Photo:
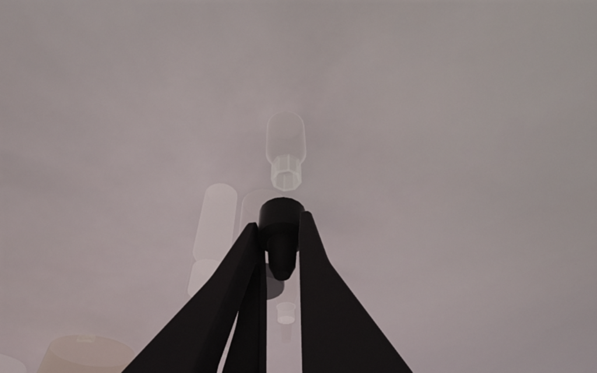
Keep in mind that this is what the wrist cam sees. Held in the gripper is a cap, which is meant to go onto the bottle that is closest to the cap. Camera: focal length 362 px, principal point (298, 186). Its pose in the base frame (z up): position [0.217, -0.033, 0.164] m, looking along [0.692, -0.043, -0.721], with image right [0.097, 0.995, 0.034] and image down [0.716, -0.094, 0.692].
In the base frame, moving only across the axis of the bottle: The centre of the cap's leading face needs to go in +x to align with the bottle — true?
yes
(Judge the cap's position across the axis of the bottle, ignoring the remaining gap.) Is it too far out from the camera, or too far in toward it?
Too far in toward the camera, 5 mm.
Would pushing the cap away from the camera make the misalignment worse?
No
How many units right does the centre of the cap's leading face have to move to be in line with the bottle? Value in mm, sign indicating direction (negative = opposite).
2
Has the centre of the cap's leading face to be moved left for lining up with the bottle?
no
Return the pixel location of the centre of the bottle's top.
(286, 180)
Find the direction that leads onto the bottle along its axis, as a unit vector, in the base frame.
[0.00, 0.00, -1.00]
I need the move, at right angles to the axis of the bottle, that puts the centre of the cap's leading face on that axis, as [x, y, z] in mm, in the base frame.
[4.9, 1.1, 0.0]
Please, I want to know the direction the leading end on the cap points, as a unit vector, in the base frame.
[0.05, 0.01, -1.00]
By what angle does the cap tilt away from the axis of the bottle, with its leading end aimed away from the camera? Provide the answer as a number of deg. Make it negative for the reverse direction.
3
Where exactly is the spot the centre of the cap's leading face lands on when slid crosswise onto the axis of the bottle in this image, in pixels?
(286, 221)
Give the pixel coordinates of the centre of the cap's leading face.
(282, 214)
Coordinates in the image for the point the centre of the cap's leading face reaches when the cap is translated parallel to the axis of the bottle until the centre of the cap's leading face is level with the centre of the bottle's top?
(282, 172)
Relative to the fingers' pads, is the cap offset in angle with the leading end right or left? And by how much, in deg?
0 degrees
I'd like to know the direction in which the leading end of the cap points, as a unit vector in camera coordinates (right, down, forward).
[-0.01, -0.66, 0.76]
